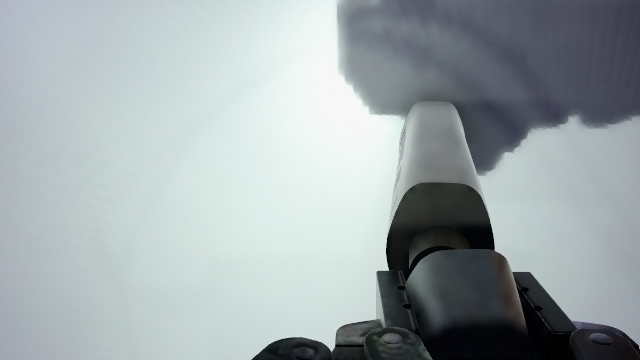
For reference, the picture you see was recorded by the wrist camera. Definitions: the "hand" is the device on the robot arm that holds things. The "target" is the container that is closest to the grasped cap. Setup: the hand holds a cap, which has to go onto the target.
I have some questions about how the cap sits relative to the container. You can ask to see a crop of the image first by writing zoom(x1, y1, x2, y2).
zoom(330, 150, 540, 360)
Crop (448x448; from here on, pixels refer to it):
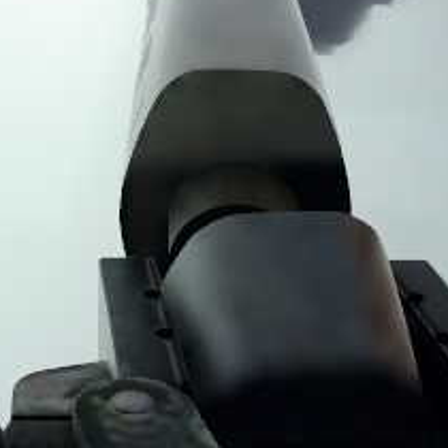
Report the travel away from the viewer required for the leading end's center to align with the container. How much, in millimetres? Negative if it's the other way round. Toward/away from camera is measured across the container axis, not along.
-6.0
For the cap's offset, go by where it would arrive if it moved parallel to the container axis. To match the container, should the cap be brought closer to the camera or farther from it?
Closer
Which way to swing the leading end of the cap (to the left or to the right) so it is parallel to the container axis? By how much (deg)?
right, 4.7 deg
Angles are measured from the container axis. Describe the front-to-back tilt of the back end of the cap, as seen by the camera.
Leaning away from the camera
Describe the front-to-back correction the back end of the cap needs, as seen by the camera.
Leaning toward the camera
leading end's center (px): (269, 338)
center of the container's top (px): (237, 266)
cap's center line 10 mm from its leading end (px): (283, 404)
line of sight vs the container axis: 31.4 deg
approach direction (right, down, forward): [0.15, -0.38, 0.91]
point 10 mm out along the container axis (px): (241, 308)
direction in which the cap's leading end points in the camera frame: [0.01, -0.62, 0.78]
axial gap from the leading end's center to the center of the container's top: 7.9 mm
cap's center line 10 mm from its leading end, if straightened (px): (274, 386)
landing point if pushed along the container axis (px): (265, 303)
